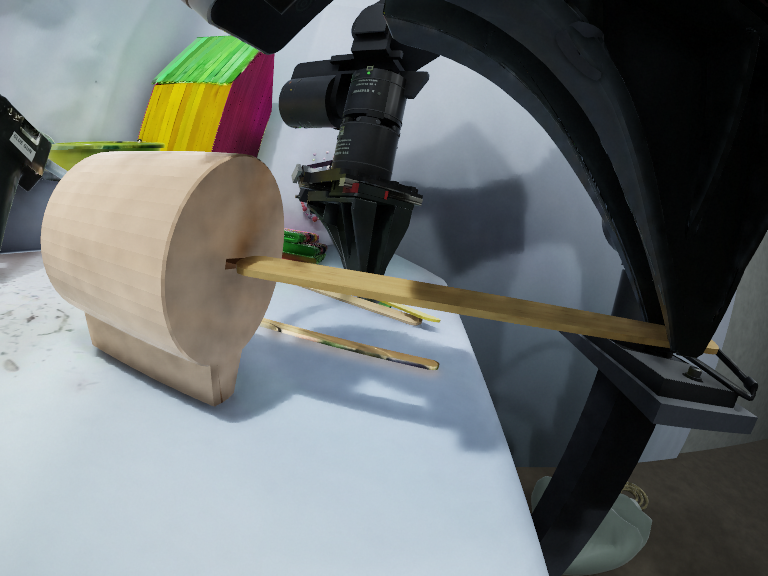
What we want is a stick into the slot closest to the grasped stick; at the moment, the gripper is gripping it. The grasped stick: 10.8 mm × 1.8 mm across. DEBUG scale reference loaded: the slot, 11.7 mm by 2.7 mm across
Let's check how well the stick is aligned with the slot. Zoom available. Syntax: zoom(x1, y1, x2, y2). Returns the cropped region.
zoom(200, 180, 370, 350)
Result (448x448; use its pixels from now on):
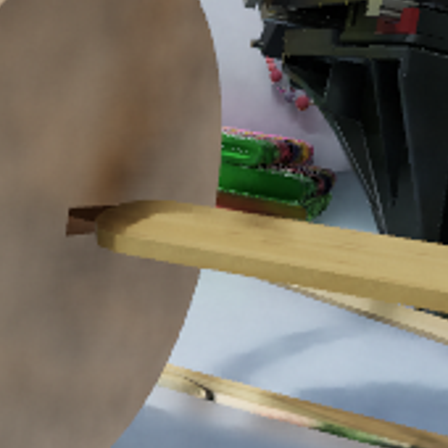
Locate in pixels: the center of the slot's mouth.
[99, 219]
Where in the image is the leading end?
[105, 218]
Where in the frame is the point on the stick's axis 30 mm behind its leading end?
[394, 268]
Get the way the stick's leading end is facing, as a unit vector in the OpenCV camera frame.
[-0.98, -0.17, 0.12]
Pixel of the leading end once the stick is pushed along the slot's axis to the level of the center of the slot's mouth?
[97, 216]
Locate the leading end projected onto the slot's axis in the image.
[107, 221]
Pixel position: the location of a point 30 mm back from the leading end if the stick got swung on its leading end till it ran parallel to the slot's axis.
[391, 283]
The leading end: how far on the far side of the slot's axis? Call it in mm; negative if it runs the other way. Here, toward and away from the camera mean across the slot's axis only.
-0.5
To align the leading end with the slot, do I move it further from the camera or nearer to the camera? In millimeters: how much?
further, 0.5 mm
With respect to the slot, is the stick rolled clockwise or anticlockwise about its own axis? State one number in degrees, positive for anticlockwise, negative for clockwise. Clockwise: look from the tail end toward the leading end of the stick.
15
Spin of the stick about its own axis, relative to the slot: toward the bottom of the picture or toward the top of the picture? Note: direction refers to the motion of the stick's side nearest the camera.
down
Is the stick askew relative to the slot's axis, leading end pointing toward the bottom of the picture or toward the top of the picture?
down
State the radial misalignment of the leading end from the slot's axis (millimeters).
0.5 mm
